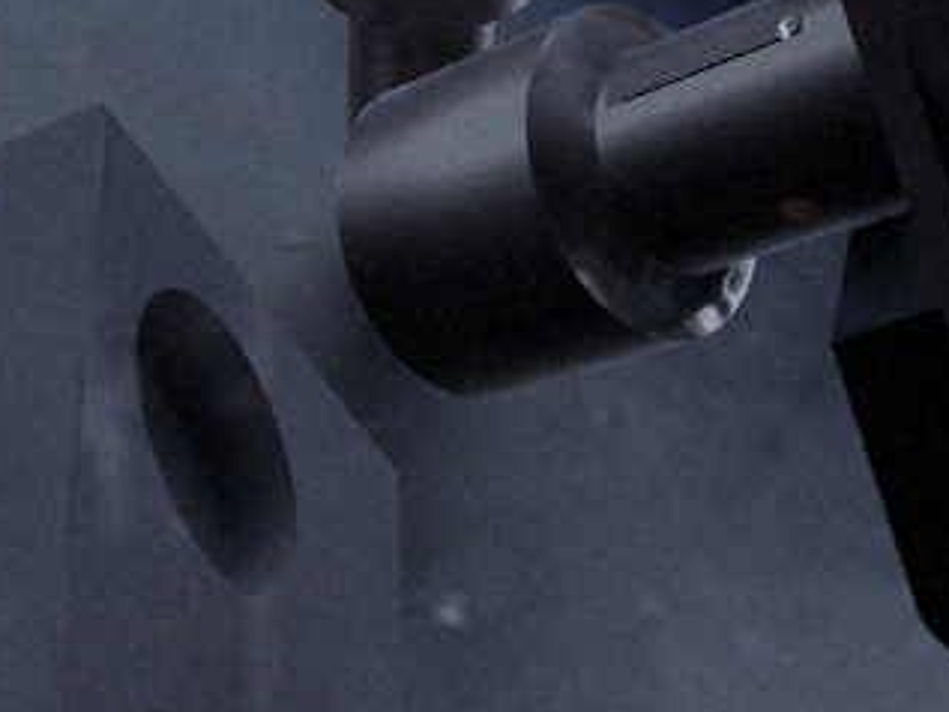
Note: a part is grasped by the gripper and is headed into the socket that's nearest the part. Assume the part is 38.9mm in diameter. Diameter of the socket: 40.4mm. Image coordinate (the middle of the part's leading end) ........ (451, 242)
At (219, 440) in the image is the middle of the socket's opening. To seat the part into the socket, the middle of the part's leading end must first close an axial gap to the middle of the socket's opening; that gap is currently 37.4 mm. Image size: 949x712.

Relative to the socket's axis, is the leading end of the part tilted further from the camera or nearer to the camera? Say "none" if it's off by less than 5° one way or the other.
further
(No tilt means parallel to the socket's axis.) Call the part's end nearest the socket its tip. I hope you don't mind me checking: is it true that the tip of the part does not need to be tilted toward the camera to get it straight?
No
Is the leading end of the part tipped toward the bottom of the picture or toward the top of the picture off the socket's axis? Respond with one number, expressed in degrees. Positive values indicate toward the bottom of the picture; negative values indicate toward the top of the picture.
-1
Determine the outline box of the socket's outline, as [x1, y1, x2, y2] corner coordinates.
[135, 288, 297, 596]
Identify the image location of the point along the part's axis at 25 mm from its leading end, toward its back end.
(609, 184)
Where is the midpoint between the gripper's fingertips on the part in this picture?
(849, 80)
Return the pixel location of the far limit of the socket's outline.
(275, 417)
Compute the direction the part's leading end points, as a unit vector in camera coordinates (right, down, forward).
[-0.66, 0.22, 0.72]
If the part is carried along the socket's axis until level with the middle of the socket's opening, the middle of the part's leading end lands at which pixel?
(182, 343)
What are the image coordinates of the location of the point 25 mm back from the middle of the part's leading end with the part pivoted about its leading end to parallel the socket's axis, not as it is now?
(645, 169)
